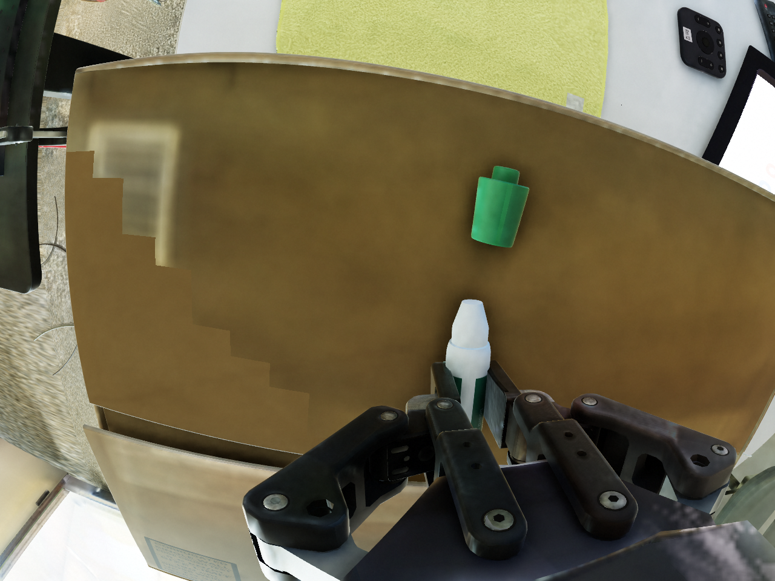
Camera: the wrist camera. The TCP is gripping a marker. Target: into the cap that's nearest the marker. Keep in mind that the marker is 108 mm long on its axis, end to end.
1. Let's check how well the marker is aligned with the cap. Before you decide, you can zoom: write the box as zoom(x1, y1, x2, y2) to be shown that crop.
zoom(390, 170, 610, 390)
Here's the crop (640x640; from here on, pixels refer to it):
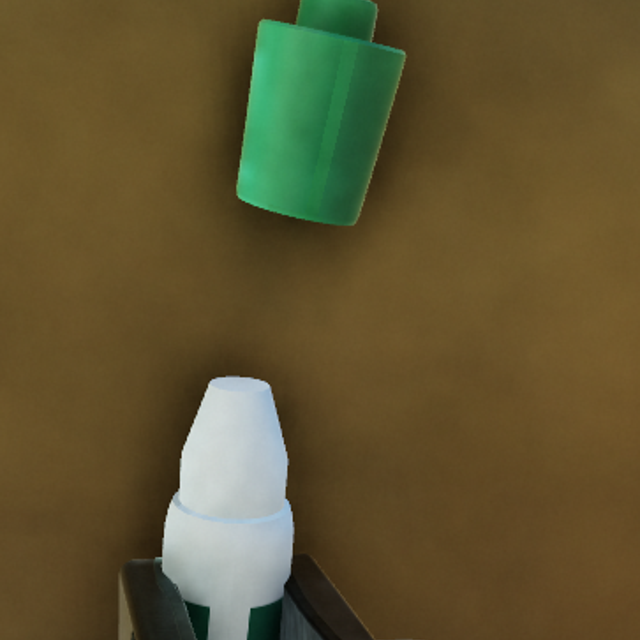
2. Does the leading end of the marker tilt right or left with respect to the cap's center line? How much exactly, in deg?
9.9° left
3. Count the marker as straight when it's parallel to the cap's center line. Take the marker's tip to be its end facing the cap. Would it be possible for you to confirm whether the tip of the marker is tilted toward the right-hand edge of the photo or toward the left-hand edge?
It is tilted toward the left-hand edge.
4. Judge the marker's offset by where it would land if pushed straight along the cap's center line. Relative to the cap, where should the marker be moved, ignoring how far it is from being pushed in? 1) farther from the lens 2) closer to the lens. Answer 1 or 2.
1
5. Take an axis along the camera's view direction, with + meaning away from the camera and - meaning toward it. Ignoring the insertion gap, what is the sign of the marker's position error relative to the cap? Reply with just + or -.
-
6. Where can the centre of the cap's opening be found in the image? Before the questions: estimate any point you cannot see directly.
(296, 208)
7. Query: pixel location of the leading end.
(239, 384)
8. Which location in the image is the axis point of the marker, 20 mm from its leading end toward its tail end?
(229, 525)
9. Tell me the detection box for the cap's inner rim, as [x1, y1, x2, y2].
[241, 194, 350, 224]
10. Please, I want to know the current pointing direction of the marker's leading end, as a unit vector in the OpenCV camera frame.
[0.01, -0.97, -0.23]
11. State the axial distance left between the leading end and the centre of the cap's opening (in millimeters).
24.0
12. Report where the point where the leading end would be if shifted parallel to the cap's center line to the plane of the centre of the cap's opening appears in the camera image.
(281, 208)
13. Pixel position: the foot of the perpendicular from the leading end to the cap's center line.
(255, 382)
